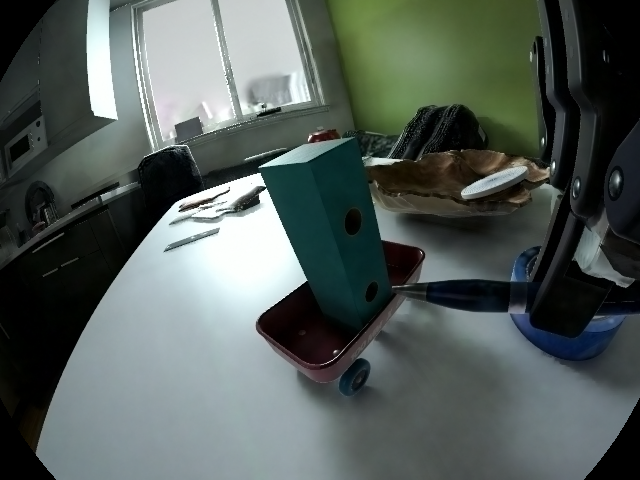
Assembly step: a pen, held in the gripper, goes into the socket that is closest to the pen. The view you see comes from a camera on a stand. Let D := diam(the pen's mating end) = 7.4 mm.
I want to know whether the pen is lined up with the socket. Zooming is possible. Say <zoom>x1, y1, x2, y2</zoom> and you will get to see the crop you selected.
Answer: <zoom>340, 210, 490, 360</zoom>
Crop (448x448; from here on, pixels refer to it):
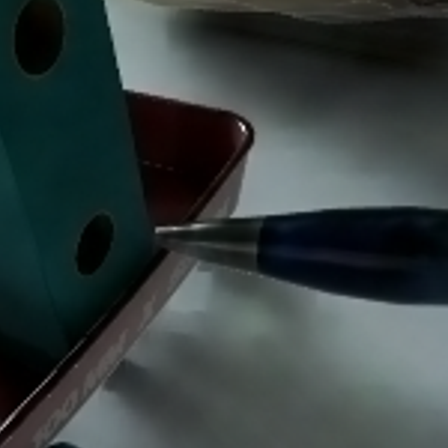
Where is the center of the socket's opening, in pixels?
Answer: (95, 244)
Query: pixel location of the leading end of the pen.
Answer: (157, 236)
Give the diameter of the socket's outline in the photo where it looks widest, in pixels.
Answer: 66 px
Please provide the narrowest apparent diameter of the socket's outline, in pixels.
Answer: 32 px
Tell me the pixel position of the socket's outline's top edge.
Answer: (106, 213)
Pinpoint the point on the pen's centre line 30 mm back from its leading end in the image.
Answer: (383, 254)
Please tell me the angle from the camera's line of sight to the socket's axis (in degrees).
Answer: 61 degrees
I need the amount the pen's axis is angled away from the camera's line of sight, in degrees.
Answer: 67 degrees
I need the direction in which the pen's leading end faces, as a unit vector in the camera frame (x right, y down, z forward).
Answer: [-0.76, 0.01, 0.66]
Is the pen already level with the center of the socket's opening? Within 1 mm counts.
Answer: No
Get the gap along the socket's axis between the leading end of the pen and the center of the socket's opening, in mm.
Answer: 10.7 mm
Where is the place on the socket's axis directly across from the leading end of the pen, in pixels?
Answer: (158, 266)
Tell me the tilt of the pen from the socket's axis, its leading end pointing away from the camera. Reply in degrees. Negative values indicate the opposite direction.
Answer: -1
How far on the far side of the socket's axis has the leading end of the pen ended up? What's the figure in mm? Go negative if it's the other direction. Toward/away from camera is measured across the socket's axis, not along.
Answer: -3.7
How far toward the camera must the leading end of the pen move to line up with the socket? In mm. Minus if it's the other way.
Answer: -3.7
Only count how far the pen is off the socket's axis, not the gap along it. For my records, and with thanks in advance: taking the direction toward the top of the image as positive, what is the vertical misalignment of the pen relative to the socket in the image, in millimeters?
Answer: +3.9 mm
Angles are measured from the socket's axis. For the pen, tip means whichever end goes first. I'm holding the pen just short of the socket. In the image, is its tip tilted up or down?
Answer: Down
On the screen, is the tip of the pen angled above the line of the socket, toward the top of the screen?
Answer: No
